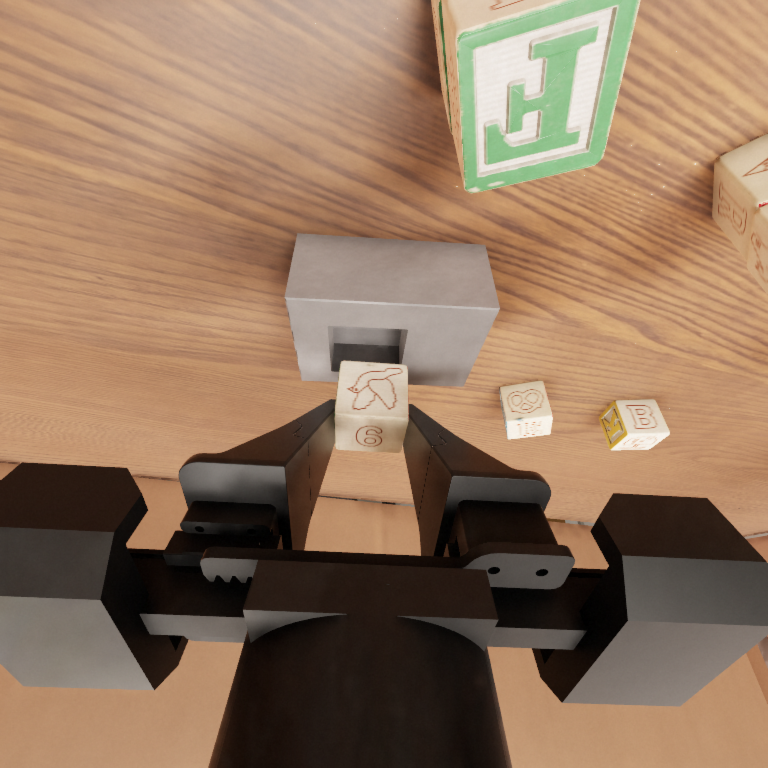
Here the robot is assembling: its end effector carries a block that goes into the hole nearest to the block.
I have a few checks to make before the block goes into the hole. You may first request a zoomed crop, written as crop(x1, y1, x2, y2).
crop(250, 240, 440, 430)
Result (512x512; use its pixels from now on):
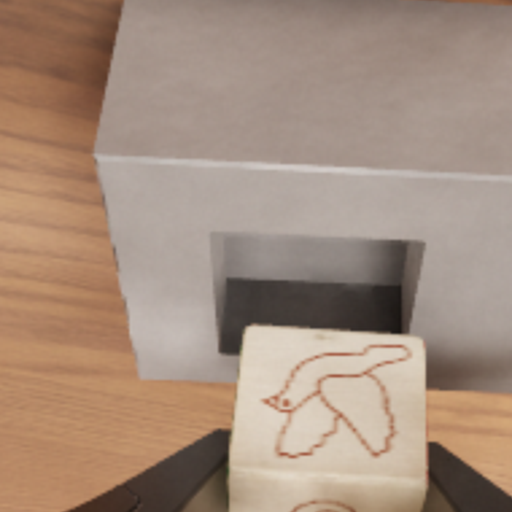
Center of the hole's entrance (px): [314, 302]
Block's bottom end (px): [330, 381]
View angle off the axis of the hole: 52 degrees
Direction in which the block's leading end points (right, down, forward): [0.02, -0.79, 0.61]
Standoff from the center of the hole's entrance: 7.4 mm
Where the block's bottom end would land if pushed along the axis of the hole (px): [330, 347]
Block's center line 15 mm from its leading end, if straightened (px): [328, 455]
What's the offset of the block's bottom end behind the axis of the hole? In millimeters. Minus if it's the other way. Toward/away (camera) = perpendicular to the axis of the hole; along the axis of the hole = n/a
13.3
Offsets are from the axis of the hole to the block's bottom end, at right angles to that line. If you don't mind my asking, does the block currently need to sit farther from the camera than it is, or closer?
closer
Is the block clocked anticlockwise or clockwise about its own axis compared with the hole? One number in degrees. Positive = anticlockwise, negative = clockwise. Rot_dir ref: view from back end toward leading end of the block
0
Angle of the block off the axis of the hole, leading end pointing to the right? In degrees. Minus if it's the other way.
1
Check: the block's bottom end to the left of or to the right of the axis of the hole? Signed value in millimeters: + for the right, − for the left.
3.0
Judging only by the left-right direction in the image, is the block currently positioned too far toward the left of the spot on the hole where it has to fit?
No
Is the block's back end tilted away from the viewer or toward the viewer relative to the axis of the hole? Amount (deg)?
5 degrees toward
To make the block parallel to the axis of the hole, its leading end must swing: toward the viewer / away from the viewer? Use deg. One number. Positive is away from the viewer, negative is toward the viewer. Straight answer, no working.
-5
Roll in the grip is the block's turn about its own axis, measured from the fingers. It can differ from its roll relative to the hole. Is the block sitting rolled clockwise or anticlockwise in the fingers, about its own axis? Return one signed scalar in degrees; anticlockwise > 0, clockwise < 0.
-1
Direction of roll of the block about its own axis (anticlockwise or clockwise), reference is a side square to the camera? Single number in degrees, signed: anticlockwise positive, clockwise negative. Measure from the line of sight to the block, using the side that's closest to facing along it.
-1
